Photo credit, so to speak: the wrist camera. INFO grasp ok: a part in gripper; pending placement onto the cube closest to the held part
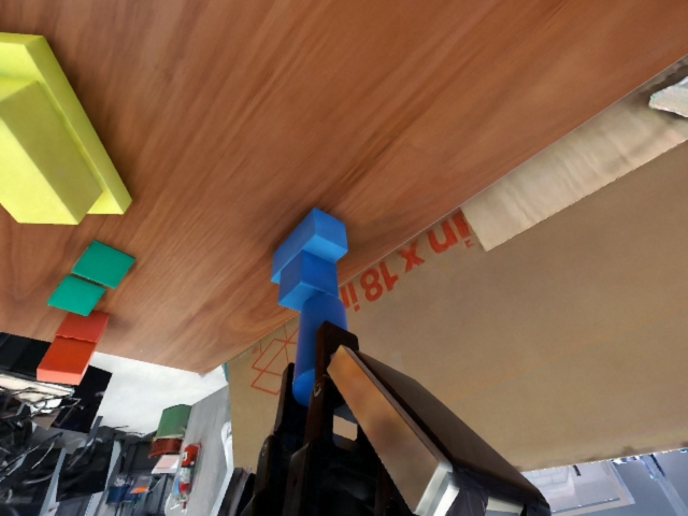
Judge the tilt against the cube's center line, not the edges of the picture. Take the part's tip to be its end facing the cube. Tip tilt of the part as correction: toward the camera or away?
As correction, the tip should be tilted 22° toward the camera.
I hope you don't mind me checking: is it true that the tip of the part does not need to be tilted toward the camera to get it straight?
No
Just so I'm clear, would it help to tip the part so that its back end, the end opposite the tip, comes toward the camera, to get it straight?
No
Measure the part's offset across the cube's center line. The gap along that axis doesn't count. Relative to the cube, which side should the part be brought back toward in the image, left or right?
Left
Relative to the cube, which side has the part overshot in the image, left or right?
Right
